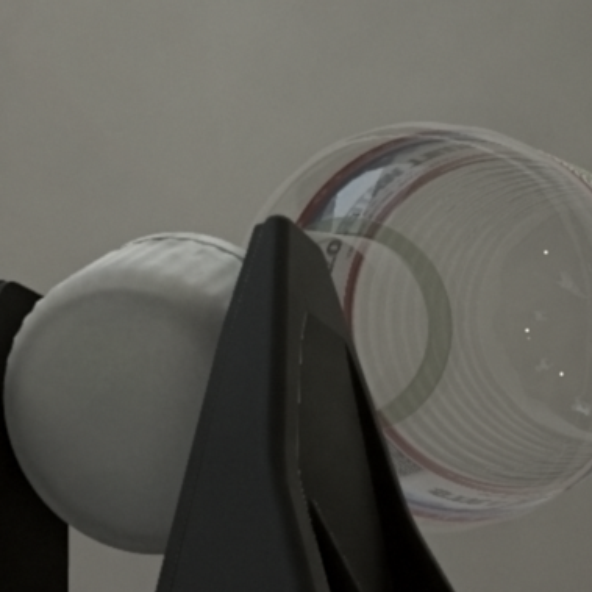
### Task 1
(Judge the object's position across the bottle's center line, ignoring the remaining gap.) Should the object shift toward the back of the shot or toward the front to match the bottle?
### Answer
Toward the back
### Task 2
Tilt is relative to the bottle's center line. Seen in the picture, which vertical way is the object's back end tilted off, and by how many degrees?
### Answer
Down, 15°
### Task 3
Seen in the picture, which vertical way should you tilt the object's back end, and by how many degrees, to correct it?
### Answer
Up, 15°
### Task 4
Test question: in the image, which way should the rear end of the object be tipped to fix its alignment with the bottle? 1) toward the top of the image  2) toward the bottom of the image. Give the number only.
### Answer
1
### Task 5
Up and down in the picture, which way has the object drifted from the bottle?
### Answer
Down
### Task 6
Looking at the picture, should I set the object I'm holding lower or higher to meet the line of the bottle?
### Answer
higher
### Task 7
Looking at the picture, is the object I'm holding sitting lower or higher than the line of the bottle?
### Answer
lower
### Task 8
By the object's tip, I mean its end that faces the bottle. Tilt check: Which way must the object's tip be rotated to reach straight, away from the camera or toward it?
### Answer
The tip must be rotated 10° toward the camera.
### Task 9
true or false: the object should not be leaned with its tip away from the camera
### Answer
true
